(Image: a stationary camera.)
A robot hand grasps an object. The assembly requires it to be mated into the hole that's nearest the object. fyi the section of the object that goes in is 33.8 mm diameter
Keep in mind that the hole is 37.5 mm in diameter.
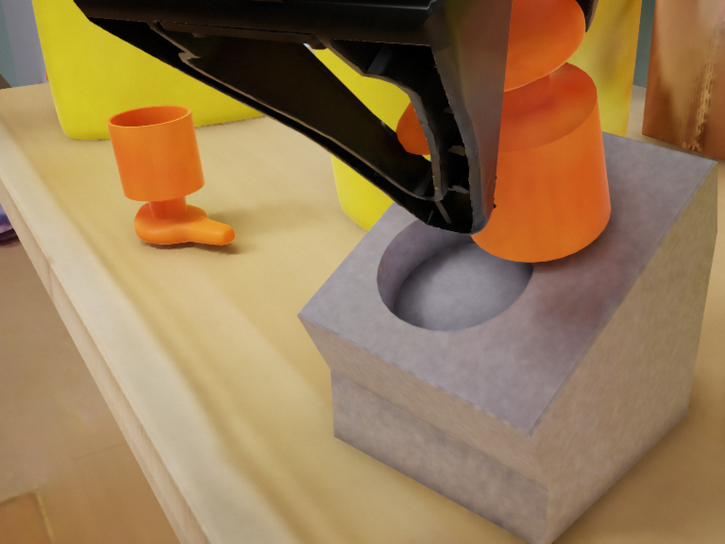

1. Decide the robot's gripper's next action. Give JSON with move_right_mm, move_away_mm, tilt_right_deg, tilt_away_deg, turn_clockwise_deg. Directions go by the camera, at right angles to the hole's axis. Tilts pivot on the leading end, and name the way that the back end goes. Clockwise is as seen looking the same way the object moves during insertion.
{"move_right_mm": -21.8, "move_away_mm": -6.8, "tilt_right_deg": -4, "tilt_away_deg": -4, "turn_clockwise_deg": 0}
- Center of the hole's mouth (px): [453, 265]
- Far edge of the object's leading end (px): [521, 168]
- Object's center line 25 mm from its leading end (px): [525, 124]
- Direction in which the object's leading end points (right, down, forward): [0.23, 0.69, 0.69]
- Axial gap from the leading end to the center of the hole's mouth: 2.4 mm
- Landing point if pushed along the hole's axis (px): [538, 218]
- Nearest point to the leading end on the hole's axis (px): [451, 258]
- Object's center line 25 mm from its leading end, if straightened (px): [518, 132]
